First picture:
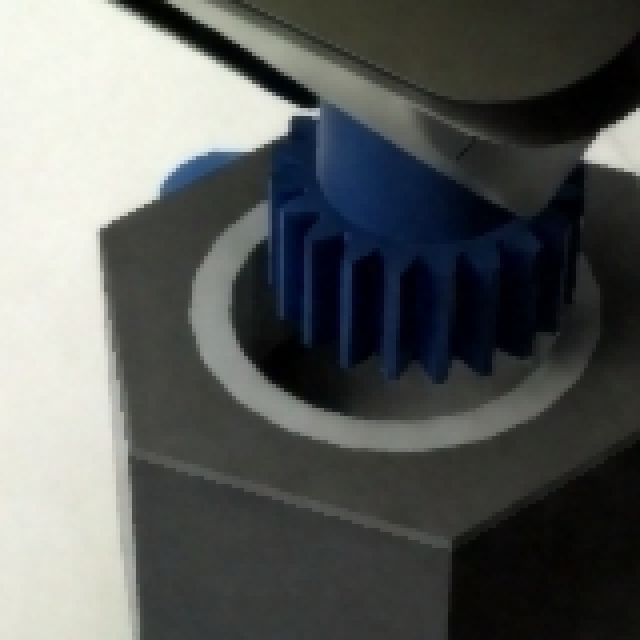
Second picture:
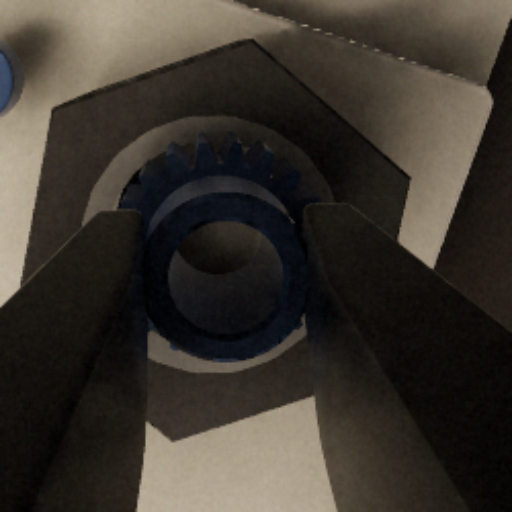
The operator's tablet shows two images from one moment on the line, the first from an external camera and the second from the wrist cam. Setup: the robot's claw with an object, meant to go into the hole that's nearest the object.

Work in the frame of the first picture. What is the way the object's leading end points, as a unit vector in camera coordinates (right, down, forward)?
[0.04, 0.69, 0.72]
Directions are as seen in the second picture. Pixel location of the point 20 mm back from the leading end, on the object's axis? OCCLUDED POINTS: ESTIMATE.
(225, 277)
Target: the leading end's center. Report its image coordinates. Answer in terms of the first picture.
(421, 276)
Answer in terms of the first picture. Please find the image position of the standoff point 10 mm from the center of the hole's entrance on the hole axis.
(397, 202)
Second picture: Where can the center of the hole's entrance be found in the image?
(211, 246)
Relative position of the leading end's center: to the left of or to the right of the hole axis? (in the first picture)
Right
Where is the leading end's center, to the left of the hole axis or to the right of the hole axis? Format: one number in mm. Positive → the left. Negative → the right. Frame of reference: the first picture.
-1.9
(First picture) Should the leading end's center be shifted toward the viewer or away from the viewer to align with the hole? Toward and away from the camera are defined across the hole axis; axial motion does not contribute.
Toward
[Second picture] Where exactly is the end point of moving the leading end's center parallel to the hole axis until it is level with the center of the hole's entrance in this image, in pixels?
(217, 226)
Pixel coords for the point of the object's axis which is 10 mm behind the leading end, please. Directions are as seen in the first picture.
(427, 173)
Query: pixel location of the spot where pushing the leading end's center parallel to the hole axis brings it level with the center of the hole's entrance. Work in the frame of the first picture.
(421, 292)
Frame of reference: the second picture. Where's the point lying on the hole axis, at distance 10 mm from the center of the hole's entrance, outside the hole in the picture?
(213, 268)
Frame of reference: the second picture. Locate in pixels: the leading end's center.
(217, 229)
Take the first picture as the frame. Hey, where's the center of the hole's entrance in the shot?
(394, 304)
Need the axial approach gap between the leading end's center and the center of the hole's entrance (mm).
1.6 mm
